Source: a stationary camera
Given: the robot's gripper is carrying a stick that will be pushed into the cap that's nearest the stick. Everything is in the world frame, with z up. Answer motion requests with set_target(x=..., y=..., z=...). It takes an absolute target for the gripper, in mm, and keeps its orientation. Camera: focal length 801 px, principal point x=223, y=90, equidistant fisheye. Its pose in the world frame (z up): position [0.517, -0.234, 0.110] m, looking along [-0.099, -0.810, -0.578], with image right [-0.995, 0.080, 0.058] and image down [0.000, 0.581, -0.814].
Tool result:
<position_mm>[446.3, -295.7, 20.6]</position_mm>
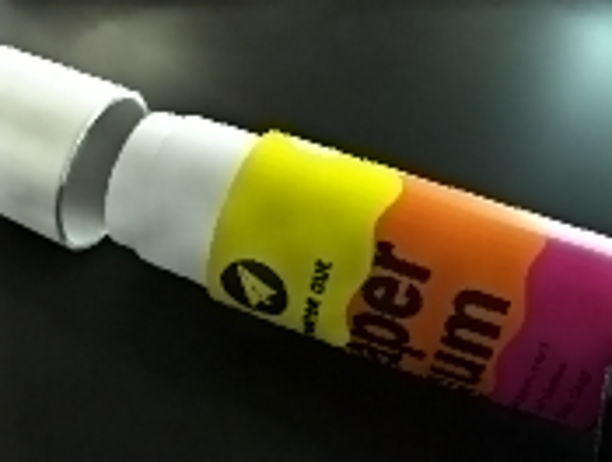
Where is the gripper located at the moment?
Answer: [446.3, -295.7, 20.6]
